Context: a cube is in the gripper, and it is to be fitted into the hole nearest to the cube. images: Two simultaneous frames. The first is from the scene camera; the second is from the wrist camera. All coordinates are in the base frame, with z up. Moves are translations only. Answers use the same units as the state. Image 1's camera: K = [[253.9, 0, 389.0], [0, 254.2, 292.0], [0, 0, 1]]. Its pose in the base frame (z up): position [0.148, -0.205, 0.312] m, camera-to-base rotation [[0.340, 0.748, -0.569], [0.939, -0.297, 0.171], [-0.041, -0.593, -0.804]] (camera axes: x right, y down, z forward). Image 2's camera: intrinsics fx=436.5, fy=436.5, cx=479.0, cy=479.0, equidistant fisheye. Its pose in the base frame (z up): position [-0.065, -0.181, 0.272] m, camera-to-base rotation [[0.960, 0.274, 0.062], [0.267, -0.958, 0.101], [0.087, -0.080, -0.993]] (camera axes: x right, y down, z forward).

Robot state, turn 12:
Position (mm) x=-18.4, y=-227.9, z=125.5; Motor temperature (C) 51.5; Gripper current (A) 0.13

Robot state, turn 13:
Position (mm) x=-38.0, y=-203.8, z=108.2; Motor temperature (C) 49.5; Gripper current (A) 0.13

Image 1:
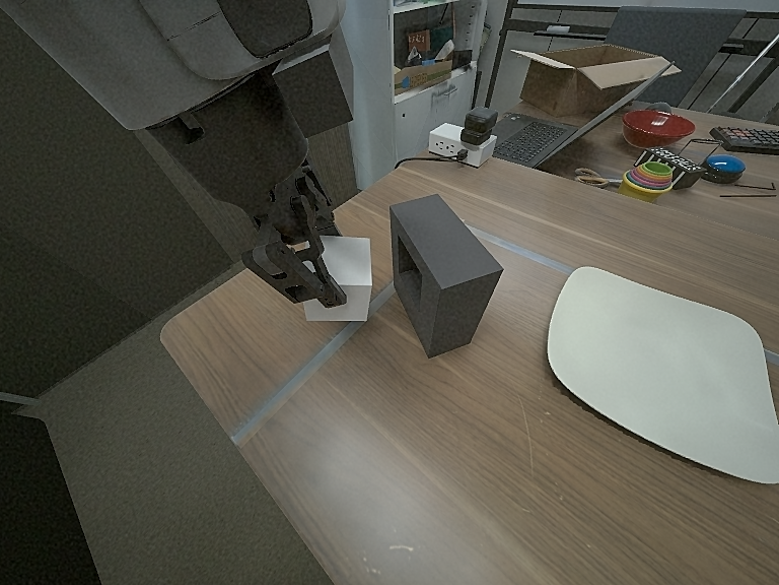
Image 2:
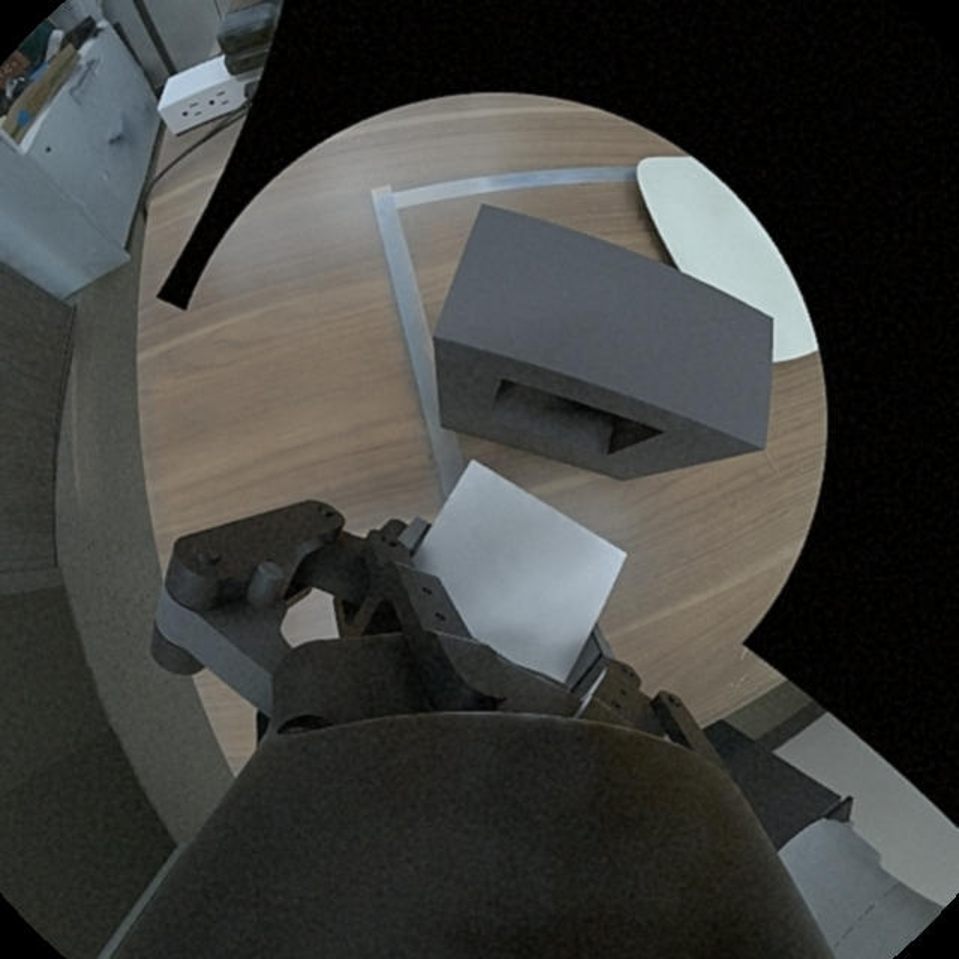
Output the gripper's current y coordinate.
-203.8
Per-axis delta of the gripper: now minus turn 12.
x=-19.6, y=24.1, z=-17.3
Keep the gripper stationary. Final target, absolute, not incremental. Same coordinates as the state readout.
x=-38.0, y=-203.8, z=108.2
